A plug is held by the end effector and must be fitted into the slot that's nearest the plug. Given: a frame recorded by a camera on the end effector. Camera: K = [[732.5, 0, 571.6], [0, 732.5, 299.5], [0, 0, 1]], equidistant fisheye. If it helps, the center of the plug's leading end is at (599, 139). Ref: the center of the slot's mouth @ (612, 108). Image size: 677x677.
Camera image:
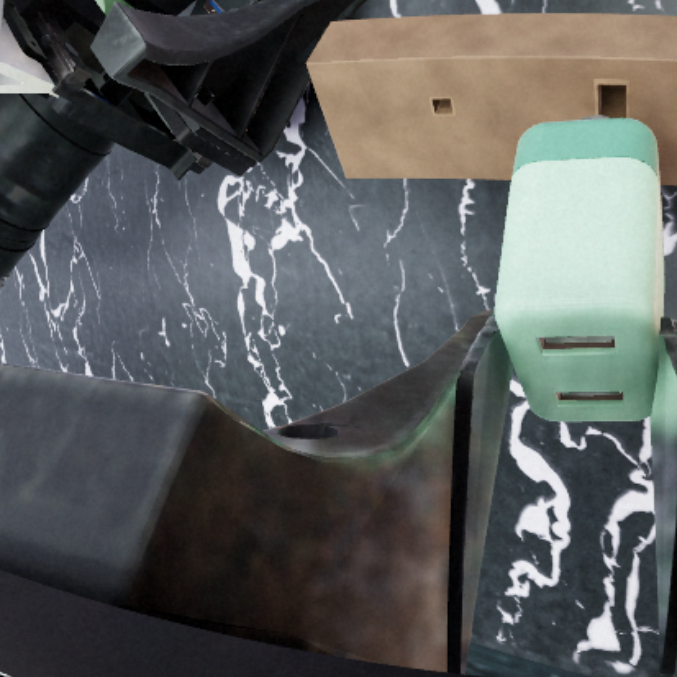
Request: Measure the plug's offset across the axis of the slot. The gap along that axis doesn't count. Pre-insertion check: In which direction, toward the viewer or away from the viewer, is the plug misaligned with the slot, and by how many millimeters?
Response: Toward the viewer, 8.3 mm

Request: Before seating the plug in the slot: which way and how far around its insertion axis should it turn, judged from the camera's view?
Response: clockwise 5°

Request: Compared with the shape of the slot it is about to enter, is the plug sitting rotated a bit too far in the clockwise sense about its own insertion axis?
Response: No

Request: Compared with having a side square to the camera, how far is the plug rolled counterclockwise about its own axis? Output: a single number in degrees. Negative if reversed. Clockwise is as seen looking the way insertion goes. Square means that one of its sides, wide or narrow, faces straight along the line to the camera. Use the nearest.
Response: 9

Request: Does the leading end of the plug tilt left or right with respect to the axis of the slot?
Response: Left

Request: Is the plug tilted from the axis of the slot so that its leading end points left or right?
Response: Left

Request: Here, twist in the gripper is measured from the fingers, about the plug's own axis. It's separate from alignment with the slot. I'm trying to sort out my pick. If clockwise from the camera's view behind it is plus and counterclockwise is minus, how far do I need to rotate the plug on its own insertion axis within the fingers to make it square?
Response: 6°

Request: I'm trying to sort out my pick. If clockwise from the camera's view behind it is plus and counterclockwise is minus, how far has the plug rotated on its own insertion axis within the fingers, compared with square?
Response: -6°

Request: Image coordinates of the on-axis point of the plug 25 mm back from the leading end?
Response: (593, 220)

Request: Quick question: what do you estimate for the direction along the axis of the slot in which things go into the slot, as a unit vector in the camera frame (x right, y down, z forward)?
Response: [0.09, -0.80, 0.59]

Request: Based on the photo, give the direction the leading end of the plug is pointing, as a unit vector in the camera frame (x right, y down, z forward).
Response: [0.07, -0.80, 0.59]

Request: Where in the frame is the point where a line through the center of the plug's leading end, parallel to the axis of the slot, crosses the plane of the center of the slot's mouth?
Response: (605, 81)

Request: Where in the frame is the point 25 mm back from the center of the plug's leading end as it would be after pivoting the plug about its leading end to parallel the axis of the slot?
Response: (590, 219)
